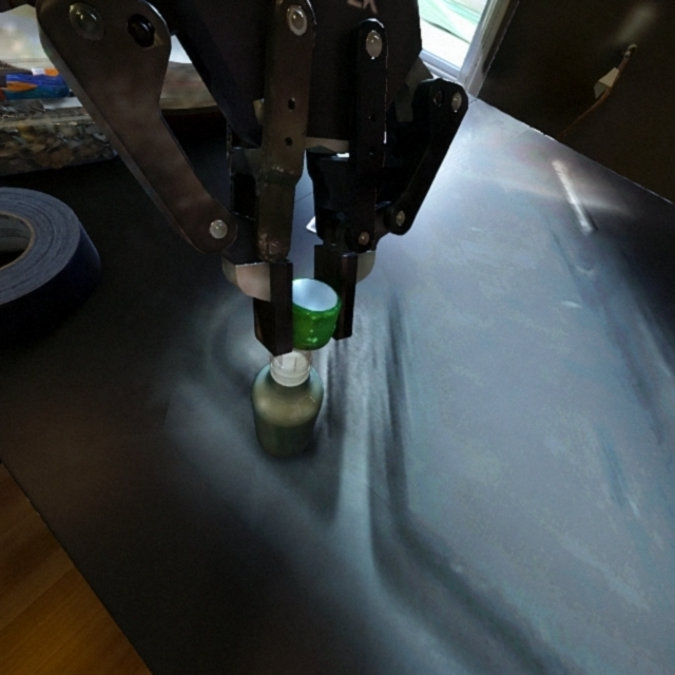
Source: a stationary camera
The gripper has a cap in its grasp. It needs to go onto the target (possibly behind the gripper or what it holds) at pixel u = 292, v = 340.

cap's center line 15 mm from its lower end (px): (309, 303)
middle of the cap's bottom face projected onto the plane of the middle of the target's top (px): (299, 354)
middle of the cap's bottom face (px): (302, 330)
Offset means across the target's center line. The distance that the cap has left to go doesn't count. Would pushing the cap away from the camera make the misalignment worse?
No
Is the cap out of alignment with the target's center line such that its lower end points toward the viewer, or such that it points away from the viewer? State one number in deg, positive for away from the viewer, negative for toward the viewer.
-15
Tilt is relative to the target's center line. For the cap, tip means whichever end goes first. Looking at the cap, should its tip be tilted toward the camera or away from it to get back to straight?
away
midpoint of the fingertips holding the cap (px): (303, 337)
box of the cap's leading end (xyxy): [273, 311, 330, 351]
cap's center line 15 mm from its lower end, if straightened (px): (305, 310)
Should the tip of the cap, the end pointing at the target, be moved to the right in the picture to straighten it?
Yes
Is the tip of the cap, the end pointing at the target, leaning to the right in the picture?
No
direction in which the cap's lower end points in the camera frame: [-0.26, 0.71, 0.66]
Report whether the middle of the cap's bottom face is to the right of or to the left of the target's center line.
right
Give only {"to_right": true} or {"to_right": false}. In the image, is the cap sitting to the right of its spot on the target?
{"to_right": true}
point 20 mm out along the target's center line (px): (295, 317)
